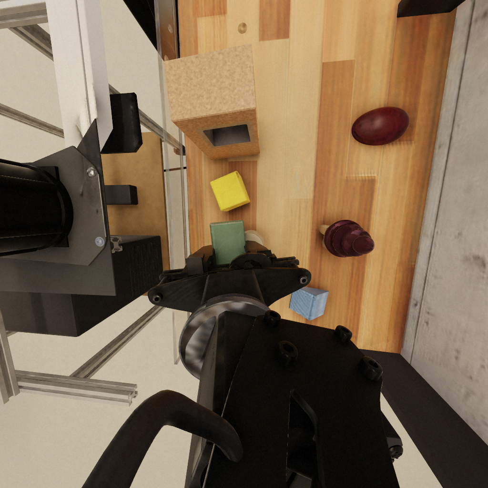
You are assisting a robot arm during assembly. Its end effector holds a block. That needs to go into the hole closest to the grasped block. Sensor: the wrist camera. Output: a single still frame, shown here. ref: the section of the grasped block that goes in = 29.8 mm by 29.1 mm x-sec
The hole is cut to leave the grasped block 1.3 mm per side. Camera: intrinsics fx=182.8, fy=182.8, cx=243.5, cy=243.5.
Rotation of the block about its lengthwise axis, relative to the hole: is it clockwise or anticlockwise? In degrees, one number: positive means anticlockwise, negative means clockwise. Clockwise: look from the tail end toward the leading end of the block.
-9.2
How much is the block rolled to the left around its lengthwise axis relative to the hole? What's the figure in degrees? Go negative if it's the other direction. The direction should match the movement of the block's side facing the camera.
-9.2
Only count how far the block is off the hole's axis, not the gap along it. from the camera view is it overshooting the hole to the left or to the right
to the left
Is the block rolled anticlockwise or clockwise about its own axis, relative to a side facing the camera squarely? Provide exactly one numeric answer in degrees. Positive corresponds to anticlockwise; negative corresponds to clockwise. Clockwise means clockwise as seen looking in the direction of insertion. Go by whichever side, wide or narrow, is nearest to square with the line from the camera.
2.8
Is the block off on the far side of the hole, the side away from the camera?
Yes
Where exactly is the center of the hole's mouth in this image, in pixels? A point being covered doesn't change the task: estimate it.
[228, 136]
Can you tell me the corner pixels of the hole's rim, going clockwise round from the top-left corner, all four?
[202, 130], [246, 123], [250, 141], [214, 146]
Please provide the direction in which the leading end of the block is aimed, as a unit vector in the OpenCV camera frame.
[-0.09, -0.99, -0.14]
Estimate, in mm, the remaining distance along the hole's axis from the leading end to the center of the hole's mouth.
66.5 mm
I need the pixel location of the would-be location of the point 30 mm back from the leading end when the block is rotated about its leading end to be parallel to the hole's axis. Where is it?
[230, 252]
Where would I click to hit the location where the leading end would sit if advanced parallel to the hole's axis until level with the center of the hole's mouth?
[219, 145]
